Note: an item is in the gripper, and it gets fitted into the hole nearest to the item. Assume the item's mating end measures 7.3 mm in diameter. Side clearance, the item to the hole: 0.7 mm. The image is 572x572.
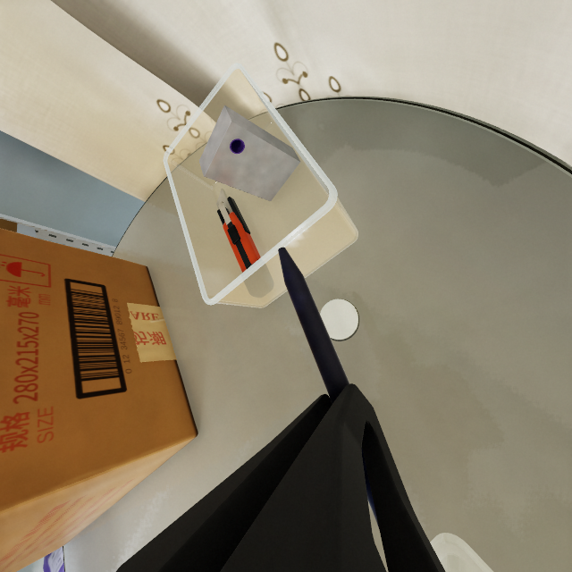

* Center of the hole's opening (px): (237, 146)
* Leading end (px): (280, 247)
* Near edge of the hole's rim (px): (234, 140)
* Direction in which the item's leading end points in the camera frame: [-0.35, -0.88, 0.34]
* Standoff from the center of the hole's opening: 90.3 mm
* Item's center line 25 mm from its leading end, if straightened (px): (298, 288)
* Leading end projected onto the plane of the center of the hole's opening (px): (236, 143)
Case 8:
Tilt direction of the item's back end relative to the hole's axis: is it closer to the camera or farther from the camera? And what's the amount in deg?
4.8° farther
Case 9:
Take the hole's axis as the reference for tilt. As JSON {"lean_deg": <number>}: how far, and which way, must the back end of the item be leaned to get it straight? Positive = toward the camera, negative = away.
{"lean_deg": 4.8}
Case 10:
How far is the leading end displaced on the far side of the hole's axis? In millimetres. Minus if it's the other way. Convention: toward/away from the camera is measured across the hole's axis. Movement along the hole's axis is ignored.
-2.3
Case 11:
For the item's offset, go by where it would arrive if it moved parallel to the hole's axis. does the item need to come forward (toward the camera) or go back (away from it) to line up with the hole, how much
back, 2.3 mm
